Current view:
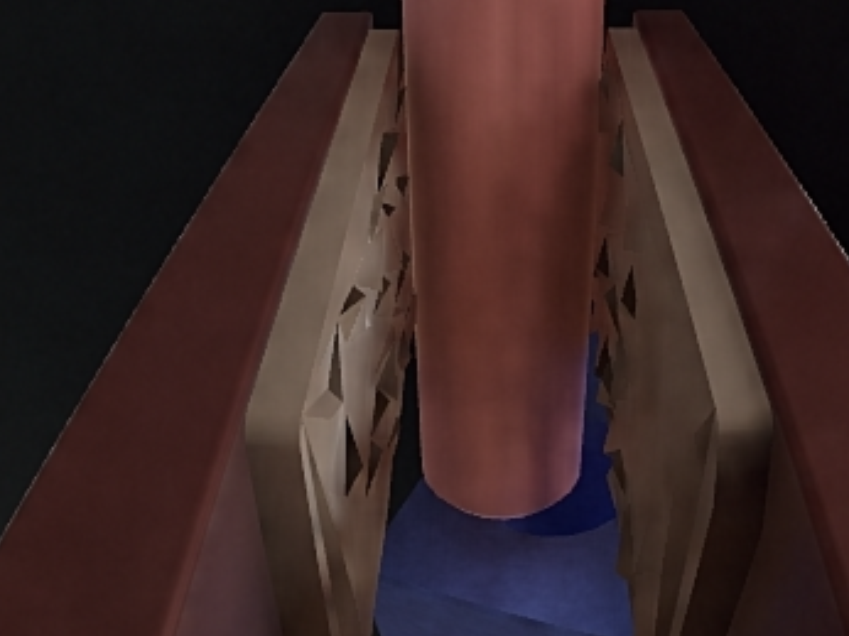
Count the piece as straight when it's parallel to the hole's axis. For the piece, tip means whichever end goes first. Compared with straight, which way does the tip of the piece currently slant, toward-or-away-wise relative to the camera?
Toward the camera
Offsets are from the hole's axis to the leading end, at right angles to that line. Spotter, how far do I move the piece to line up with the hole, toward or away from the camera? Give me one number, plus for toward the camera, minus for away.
-2.0 mm
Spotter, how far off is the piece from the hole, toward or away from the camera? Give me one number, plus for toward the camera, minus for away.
+2.0 mm
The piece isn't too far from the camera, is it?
No, it isn't.
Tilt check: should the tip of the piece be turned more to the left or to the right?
right
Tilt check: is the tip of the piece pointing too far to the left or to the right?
left
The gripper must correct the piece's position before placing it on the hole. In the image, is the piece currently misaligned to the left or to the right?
To the left
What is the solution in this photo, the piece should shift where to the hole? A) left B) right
B
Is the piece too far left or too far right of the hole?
left
